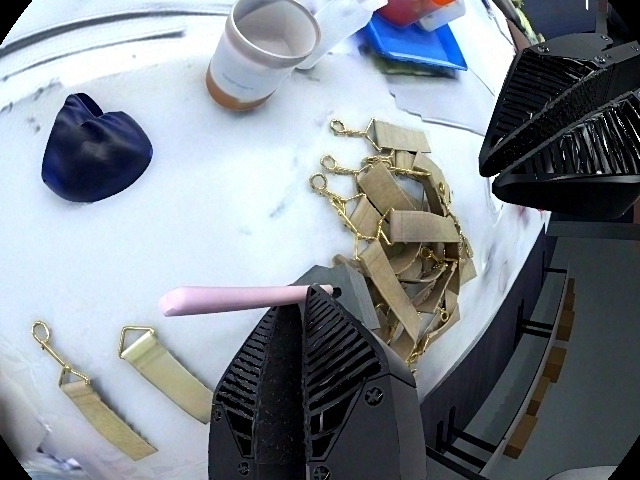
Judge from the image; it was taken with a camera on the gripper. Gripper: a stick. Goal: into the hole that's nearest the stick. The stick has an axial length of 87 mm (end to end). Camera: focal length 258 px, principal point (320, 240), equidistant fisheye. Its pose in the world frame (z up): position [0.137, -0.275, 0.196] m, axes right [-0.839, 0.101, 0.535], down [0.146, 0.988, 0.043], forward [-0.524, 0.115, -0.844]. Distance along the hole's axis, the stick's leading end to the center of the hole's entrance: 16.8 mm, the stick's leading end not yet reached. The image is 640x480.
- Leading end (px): (323, 292)
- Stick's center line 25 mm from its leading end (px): (299, 295)
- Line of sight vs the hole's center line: 21°
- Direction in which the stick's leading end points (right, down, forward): [0.43, 0.14, 0.89]
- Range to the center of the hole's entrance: 14.7 cm
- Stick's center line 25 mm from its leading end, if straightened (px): (301, 285)
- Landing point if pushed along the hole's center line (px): (334, 295)
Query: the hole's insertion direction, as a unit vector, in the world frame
[-0.74, 0.43, -0.52]
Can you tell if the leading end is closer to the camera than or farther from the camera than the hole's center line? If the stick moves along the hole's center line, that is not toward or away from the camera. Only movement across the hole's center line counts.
Closer
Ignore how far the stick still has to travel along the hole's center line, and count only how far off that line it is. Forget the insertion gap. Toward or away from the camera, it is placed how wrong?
Too much toward the camera
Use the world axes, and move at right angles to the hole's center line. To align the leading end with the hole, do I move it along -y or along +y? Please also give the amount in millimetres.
1 mm -y
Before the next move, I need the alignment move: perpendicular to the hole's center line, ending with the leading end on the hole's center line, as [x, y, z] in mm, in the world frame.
[1.1, -0.6, -2.0]
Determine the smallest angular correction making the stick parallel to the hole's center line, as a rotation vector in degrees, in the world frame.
[4, -2, -8]
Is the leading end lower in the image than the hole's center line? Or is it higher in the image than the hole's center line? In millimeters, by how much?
0 mm
